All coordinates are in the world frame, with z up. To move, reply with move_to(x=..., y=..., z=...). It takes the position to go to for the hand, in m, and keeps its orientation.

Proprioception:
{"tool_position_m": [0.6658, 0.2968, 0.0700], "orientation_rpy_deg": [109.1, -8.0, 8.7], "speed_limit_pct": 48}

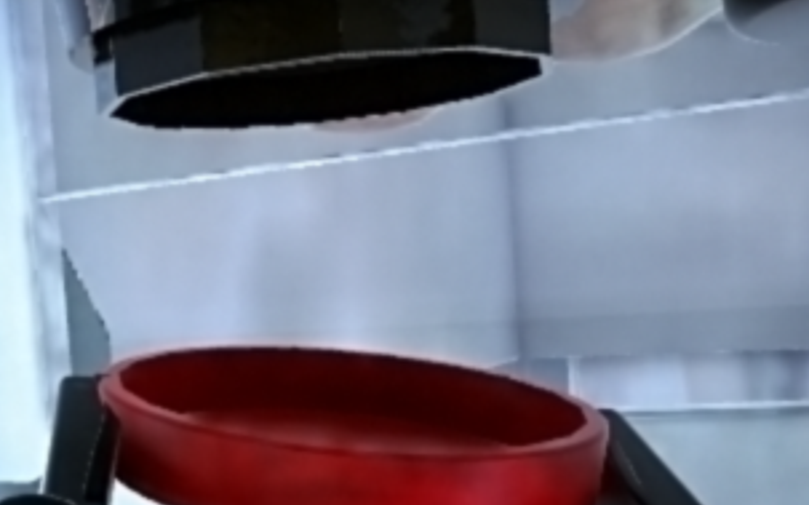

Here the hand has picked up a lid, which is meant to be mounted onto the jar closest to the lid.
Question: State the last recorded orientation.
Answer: [109.1, -8.0, 8.7]

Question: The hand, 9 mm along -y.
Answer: move_to(x=0.6658, y=0.2878, z=0.0700)
